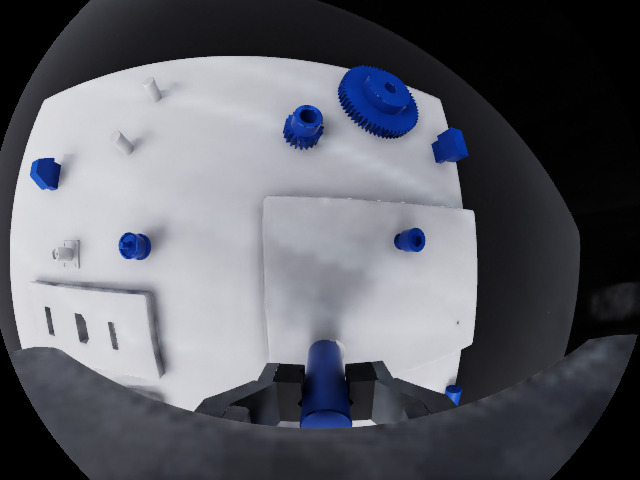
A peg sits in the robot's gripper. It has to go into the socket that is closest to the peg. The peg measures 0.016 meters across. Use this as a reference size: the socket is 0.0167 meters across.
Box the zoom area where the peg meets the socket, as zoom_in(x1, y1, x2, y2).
zoom_in(250, 290, 440, 480)
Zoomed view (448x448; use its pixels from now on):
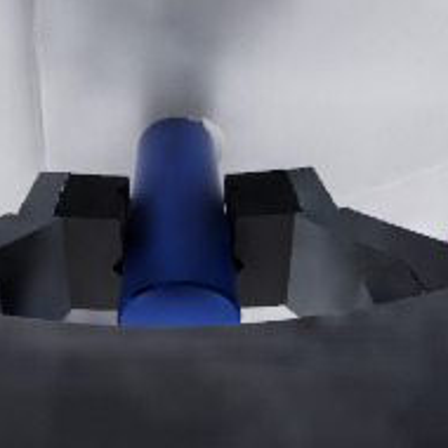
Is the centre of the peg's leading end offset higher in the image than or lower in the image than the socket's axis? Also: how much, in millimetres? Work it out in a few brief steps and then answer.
Leading end at [175, 149], socket at [188, 152]
Gap along the axis ≈ 6.5 mm
Pushed straight in, it lands at [167, 138]
Its miss has a component of 16.2 px toward the top of the picture
Scale that way ≈ 4.02 px/mm
Offset = 16.2 / 4.02 = 4.0 mm
So: higher, 4.0 mm
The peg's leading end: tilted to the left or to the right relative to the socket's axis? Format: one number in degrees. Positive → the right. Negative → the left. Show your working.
Leading end at [175, 149]
30 mm back along its center line: [177, 238]
If it were straight, that would be at [230, 219]
The difference has a component of 50.3 px to the left
At about 6.13 px/mm, that's 50.3 / 6.13 = 8.2 mm
Its rear end leans asin(8.2 / 30) = 16° that way, so its leading end points to the right
So: 16
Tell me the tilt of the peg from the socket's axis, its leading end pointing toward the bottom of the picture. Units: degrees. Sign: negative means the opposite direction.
-5
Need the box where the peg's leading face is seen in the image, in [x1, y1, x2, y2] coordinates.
[137, 116, 214, 180]
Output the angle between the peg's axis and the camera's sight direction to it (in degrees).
30°
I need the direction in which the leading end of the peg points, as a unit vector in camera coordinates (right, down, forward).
[0.01, -0.02, 1.00]
